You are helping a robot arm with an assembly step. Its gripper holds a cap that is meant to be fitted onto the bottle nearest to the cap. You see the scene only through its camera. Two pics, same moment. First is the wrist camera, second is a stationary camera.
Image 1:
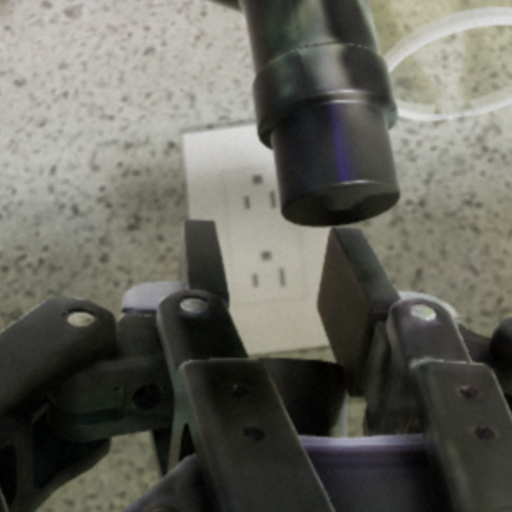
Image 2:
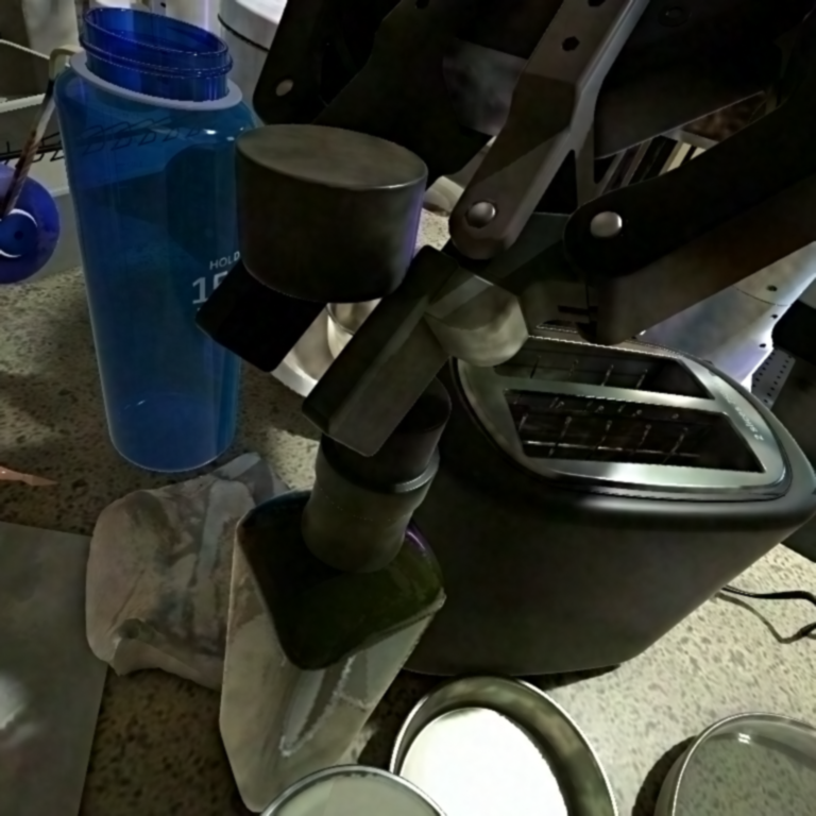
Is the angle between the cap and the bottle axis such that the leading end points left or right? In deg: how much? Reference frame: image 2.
right, 6 degrees
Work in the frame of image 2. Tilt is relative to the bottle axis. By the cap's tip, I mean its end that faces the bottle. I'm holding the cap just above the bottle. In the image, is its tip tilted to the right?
Yes
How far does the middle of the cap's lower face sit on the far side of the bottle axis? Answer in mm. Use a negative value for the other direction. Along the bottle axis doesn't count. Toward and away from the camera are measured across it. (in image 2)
-4.4
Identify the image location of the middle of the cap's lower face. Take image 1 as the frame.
(274, 367)
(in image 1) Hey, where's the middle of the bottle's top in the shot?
(341, 207)
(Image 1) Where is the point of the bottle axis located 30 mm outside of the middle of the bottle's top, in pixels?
(361, 354)
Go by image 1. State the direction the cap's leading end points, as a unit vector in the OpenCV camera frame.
[0.06, -0.91, 0.40]
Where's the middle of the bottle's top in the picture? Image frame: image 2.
(400, 392)
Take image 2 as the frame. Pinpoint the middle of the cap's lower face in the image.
(326, 263)
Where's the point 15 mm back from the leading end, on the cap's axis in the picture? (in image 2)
(332, 177)
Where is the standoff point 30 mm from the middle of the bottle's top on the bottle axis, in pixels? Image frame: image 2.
(440, 277)
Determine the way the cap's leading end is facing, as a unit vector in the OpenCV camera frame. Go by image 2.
[-0.16, 0.75, 0.64]
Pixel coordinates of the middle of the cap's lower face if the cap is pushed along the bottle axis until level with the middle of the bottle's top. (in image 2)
(305, 380)
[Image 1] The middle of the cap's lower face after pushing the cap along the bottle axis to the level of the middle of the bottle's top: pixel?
(260, 237)
